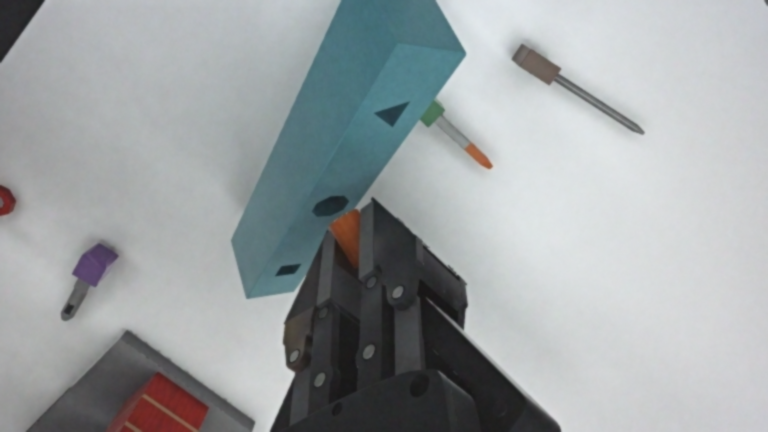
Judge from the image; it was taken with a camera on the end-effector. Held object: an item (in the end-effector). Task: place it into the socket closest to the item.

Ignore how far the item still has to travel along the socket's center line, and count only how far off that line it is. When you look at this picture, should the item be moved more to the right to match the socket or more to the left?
left
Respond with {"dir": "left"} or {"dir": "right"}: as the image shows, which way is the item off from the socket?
{"dir": "right"}
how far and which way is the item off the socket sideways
3 mm right
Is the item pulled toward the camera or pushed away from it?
pulled
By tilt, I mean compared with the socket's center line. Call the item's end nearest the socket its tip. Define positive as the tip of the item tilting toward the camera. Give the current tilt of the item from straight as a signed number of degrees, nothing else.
19
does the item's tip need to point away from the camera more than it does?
yes
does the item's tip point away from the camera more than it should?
no
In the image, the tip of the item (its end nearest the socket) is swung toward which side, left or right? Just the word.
left
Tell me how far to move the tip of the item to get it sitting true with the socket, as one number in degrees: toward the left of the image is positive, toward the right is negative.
-12°
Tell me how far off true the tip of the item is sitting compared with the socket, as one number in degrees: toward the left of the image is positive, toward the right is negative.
12°
